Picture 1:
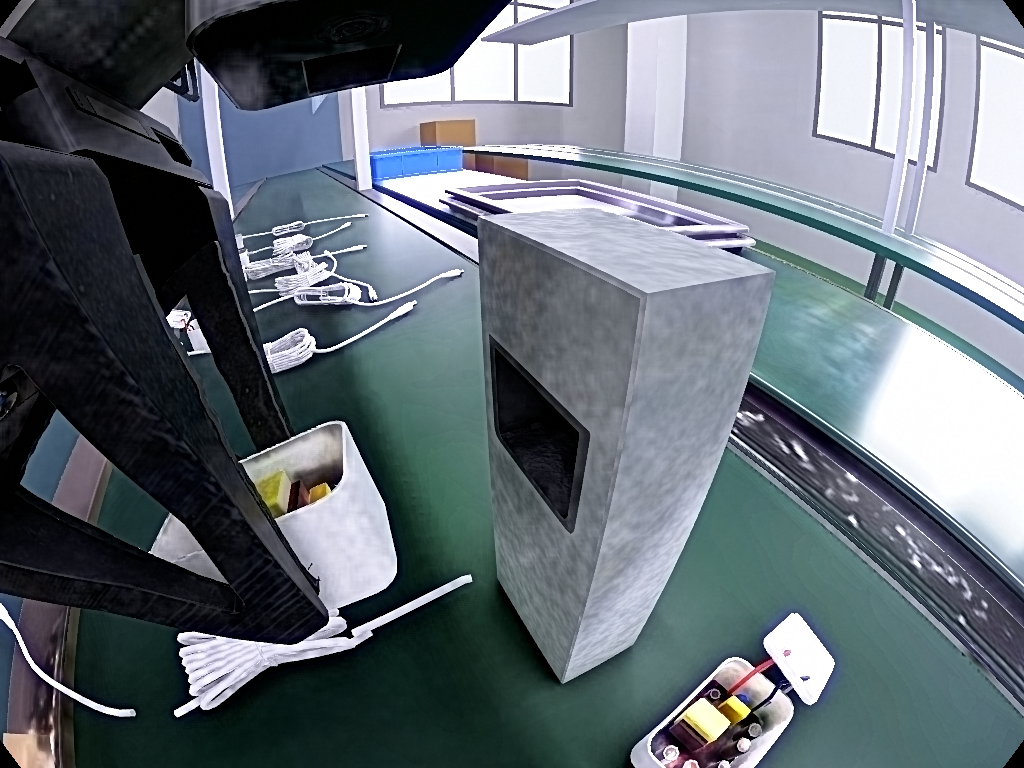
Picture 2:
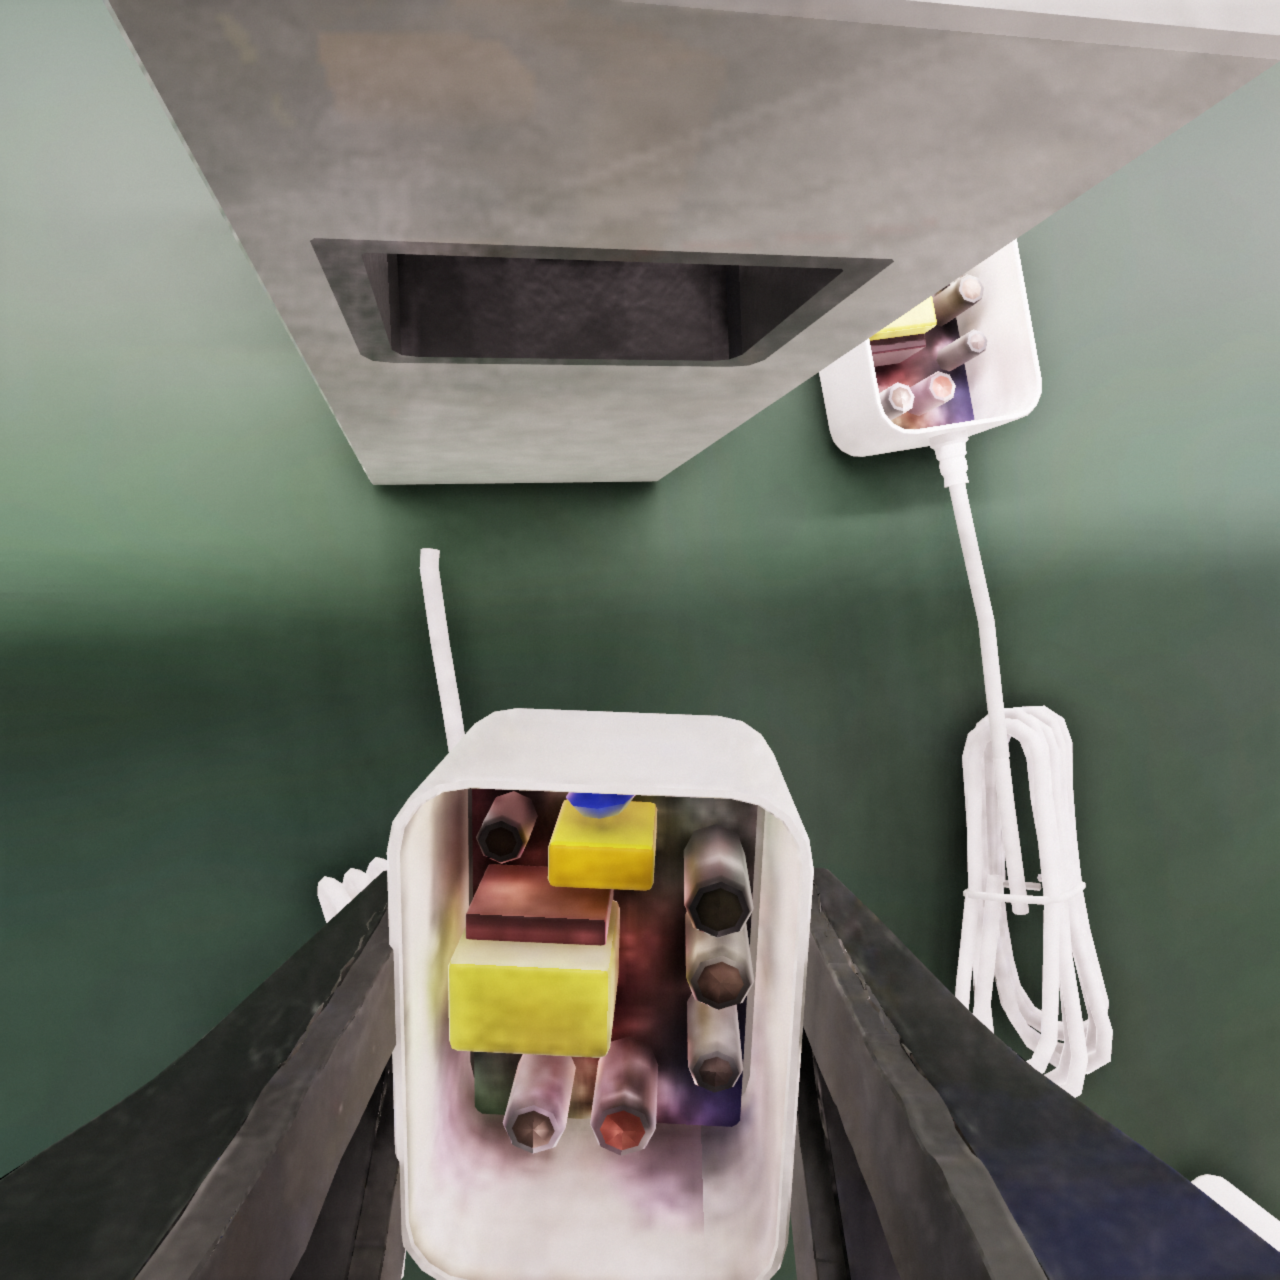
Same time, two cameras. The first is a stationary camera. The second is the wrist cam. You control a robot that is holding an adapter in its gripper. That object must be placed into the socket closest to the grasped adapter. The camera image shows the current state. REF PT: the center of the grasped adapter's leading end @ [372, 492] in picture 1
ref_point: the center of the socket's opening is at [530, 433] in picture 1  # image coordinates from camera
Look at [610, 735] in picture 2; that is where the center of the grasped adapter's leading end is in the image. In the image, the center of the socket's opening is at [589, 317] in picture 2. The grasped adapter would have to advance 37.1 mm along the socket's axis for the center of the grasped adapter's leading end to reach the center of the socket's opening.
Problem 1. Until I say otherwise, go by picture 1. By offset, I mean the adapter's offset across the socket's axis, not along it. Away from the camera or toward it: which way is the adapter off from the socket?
away
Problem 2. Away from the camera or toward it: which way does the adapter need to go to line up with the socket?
toward
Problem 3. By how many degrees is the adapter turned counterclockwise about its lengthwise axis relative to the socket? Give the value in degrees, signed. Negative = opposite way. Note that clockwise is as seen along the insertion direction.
13.8
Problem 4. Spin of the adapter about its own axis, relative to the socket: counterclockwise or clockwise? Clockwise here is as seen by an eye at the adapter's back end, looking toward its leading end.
Counterclockwise
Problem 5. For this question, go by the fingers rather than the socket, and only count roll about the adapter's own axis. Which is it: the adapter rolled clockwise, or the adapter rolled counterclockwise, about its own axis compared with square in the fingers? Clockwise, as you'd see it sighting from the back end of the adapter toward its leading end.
Counterclockwise
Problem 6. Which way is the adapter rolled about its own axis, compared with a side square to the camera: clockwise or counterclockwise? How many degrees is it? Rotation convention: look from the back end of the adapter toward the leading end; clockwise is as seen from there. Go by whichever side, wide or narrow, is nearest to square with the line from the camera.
30.3° clockwise
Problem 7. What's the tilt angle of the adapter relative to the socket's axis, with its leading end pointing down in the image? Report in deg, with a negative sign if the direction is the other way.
-6.3
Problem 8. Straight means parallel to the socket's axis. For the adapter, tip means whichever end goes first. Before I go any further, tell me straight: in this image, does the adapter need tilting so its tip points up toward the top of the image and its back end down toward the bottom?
No
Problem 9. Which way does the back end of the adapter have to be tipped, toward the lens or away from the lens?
Toward the lens
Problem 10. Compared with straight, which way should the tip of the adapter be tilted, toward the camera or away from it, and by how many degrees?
Away from the camera, 8.7°
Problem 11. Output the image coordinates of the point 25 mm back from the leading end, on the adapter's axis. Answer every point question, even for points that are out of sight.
[271, 534]
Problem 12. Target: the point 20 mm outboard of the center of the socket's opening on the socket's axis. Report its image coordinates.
[446, 460]
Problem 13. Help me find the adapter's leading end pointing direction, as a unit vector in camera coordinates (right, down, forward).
[0.89, -0.39, 0.24]
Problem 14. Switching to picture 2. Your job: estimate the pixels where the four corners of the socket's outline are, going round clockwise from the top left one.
[362, 252], [845, 269], [742, 361], [386, 356]
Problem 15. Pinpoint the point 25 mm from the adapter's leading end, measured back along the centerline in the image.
[605, 984]
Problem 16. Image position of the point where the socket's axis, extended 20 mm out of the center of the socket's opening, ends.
[598, 545]
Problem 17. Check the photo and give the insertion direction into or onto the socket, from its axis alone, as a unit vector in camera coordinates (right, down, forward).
[-0.04, -1.00, -0.03]
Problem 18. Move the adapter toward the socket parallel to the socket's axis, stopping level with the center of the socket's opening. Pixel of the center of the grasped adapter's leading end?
[593, 324]
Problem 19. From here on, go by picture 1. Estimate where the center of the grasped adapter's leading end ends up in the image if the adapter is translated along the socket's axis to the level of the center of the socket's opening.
[531, 440]
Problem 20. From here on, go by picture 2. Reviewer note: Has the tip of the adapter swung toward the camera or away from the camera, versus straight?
The tip has swung 10.2° toward the camera.
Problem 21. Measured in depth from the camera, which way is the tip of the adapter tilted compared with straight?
Toward the camera
